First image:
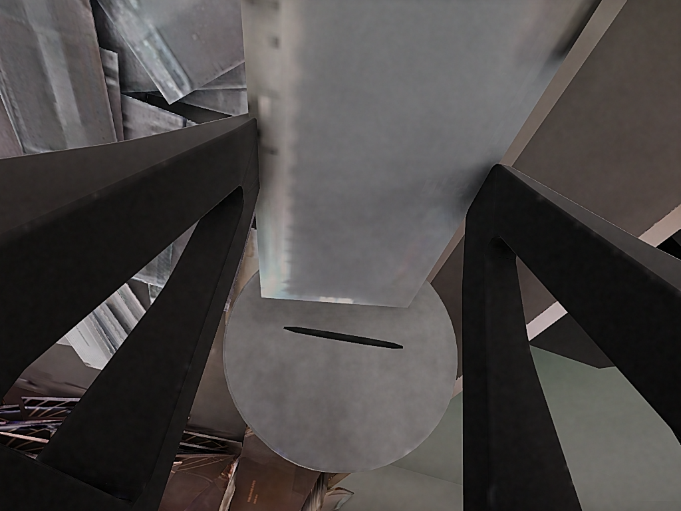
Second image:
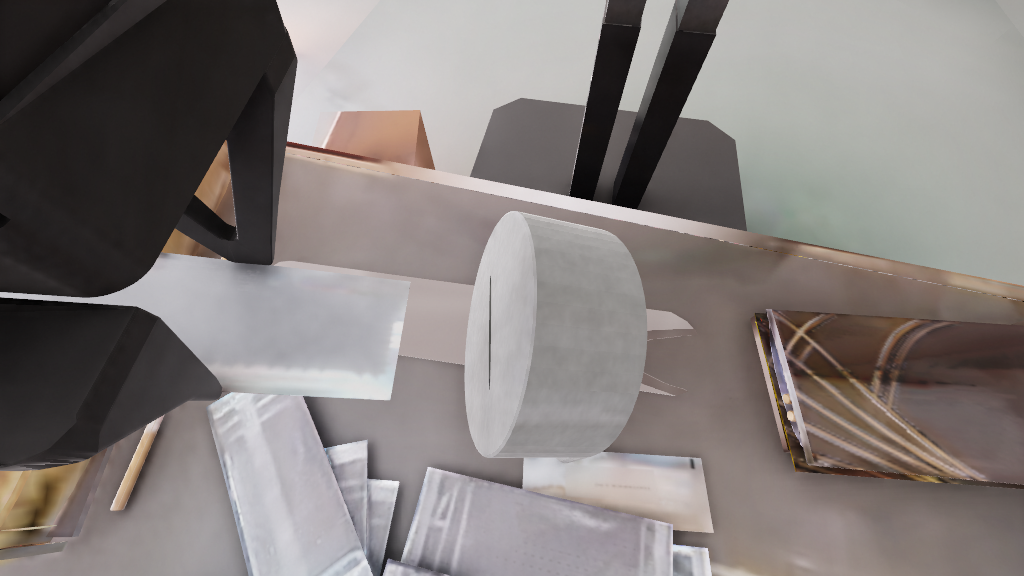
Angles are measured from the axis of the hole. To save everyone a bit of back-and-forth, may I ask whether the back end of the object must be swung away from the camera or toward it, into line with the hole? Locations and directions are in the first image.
Toward
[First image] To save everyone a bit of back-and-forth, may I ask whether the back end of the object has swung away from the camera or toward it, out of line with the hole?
Away
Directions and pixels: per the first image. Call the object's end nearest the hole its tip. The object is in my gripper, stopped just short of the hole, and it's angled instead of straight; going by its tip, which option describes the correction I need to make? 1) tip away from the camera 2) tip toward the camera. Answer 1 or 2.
1
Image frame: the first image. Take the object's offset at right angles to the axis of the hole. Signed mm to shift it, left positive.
-6.3 mm
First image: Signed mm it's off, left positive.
6.3 mm
